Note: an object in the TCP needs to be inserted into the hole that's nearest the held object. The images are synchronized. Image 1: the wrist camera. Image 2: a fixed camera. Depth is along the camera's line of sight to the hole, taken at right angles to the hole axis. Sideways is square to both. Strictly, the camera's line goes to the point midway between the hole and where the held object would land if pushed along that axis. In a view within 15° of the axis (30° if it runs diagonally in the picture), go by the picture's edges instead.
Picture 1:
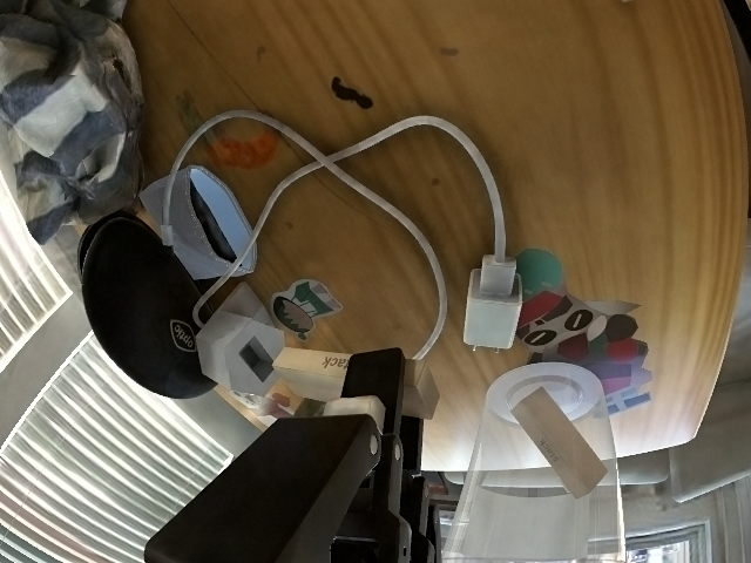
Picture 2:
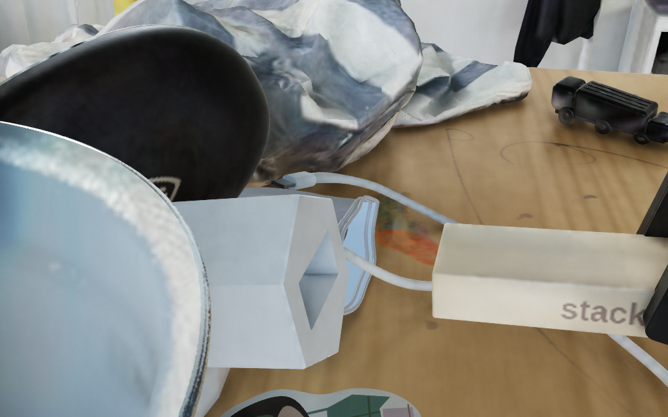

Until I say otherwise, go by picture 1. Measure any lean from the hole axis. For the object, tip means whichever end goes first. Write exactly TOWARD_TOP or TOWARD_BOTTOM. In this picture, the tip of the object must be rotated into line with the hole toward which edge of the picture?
TOWARD_TOP
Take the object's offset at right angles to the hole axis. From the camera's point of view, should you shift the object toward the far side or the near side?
The far side
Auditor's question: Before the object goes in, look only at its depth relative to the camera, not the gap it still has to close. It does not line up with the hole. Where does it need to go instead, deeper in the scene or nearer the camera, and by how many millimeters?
Deeper in the scene, 2.0 mm
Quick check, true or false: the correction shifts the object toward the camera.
False
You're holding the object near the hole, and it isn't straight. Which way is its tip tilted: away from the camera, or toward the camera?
toward
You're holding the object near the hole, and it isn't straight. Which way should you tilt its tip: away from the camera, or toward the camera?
away
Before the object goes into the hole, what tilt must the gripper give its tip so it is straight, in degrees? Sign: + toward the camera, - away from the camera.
-2°
